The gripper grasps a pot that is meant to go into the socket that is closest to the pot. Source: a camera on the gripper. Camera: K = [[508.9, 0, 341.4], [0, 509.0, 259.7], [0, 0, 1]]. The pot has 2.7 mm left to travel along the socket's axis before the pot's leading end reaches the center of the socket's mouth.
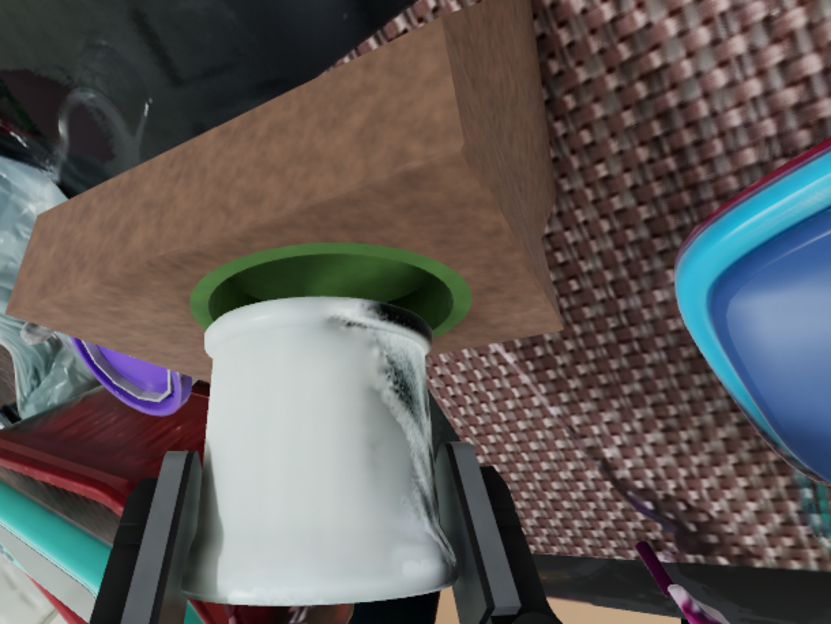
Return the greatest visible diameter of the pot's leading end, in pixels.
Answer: 225 px

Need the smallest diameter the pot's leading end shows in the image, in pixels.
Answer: 68 px

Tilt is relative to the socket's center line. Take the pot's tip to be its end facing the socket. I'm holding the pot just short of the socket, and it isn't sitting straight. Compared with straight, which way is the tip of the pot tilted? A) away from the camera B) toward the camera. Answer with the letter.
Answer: B

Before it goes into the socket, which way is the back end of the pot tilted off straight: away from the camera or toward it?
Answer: The back end is tilted 3.9° away from the camera.

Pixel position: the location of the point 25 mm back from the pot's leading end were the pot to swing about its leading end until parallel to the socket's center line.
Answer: (319, 423)

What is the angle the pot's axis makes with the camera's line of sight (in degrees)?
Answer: 72.7°

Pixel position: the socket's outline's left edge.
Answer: (209, 315)

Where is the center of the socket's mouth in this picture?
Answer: (331, 314)

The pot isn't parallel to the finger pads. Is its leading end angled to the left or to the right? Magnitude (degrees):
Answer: right, 0.9°

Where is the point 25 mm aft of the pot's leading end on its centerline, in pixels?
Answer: (319, 424)

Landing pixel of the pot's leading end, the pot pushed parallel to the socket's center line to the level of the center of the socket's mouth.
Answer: (319, 326)

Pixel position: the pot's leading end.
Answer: (319, 335)

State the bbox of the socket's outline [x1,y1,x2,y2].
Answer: [207, 254, 452, 353]

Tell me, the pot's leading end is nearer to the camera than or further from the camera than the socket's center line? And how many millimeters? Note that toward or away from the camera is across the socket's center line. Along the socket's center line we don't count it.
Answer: further, 9 mm

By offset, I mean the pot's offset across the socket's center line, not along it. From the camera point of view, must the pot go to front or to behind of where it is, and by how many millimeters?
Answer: To front, 9 mm

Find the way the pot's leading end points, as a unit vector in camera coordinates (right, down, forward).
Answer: [-0.02, -0.90, 0.43]

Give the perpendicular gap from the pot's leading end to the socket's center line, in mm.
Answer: 10 mm
